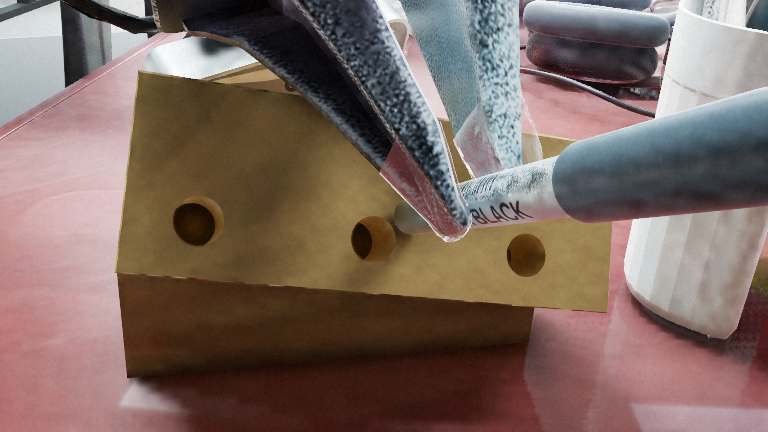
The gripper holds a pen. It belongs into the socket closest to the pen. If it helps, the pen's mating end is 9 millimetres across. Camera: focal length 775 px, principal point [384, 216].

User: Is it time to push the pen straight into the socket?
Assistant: Not yet. Move the pen 3.9 mm down in the image and 9.2 mm closer to the camera. Then slide it straight in.

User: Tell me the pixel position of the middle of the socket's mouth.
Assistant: [373, 239]

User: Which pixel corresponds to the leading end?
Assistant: [410, 216]

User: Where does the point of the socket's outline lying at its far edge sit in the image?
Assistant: [395, 235]

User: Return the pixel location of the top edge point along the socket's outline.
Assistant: [369, 216]

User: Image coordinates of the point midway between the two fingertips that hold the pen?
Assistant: [486, 211]

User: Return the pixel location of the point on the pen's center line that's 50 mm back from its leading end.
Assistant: [501, 198]

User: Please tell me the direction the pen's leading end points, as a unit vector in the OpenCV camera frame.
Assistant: [-0.29, 0.06, 0.95]

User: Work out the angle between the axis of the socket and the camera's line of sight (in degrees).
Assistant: 18°

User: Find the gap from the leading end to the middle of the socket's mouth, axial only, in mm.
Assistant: 2.2 mm

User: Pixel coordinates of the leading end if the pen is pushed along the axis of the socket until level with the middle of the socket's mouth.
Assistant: [406, 217]
